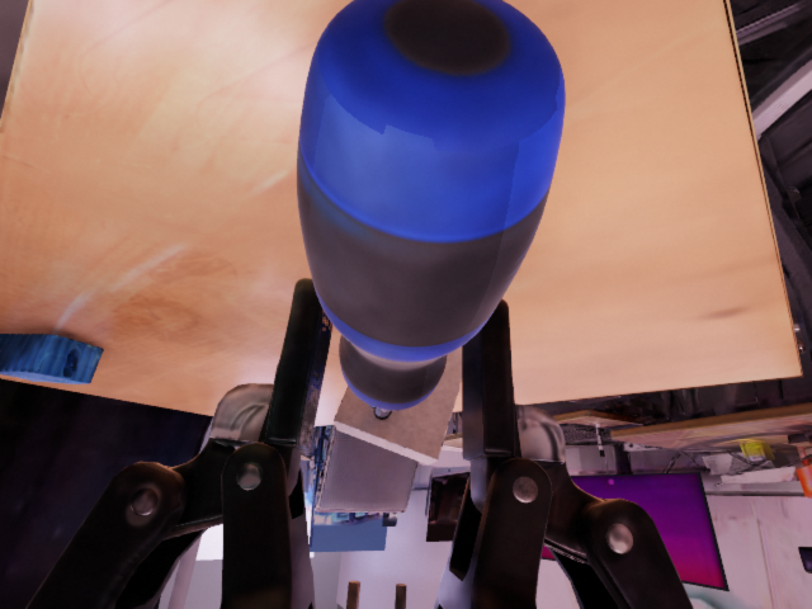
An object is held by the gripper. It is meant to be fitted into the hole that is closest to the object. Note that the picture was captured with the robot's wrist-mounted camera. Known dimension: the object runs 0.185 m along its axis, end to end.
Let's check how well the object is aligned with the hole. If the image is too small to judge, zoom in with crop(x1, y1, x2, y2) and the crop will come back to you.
crop(320, 340, 450, 470)
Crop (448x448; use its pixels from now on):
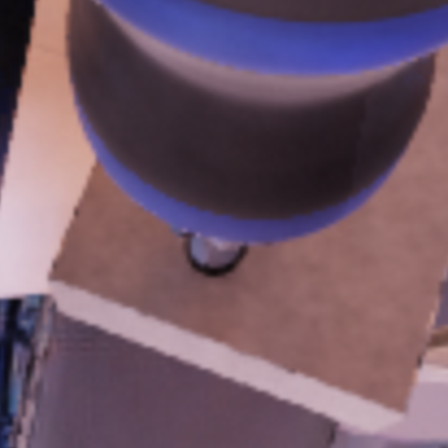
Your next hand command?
It's lined up and straight, so guide it straight in.
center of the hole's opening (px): (216, 244)
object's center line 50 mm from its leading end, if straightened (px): (235, 156)
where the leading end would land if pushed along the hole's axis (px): (214, 241)
